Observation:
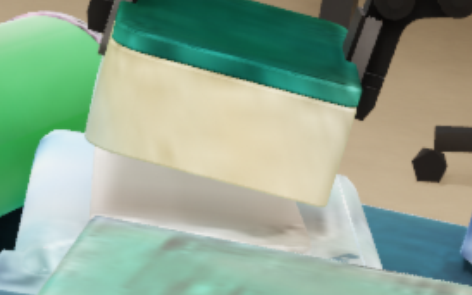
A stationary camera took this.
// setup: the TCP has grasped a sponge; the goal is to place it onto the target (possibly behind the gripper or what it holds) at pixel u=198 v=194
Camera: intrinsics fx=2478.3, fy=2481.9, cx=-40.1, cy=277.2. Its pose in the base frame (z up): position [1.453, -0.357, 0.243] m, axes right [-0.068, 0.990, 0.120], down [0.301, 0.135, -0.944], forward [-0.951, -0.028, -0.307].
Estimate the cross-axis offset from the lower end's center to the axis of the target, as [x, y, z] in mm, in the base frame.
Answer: [0.4, 0.2, 0.0]
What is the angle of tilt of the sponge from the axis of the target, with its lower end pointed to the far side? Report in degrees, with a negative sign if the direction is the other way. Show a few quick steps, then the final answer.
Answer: If it were straight, the sponge would be seen about 76° from end-on
It's seen about 77° from end-on
Its top leans 77 - 76 = 1° to the far side, so its lower end points to the near side
So: -1
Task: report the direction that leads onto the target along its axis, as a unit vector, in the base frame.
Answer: [0.00, 0.00, -1.00]
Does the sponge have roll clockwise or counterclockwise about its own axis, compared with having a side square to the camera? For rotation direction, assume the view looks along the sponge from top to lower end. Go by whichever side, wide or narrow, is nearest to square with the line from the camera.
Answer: counterclockwise
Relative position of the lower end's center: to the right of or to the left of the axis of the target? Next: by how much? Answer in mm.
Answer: left, 0.2 mm
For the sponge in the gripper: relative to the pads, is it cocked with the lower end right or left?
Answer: right
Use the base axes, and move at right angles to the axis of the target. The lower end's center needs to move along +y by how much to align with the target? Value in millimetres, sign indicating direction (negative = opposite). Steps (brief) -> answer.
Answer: Move right ≈ 0.2 mm, along [0.06, 1.00, 0.00]
Move to the far side ≈ -0.3 mm, along [-1.00, 0.06, 0.00]
y: 0.2 × 1.0 + -0.3 × 0.06 = 0.2 mm
So: 0.2
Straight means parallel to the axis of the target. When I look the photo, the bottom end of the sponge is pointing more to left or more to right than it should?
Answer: left
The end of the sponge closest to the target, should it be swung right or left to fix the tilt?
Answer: It should be swung right.
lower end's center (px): (206, 137)
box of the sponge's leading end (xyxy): [81, 71, 330, 213]
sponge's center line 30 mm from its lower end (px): (233, 46)
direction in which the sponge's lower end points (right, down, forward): [-0.25, 0.92, 0.30]
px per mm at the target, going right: 3.2
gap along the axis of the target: 18.2 mm
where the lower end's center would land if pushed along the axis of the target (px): (197, 193)
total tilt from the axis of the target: 7°
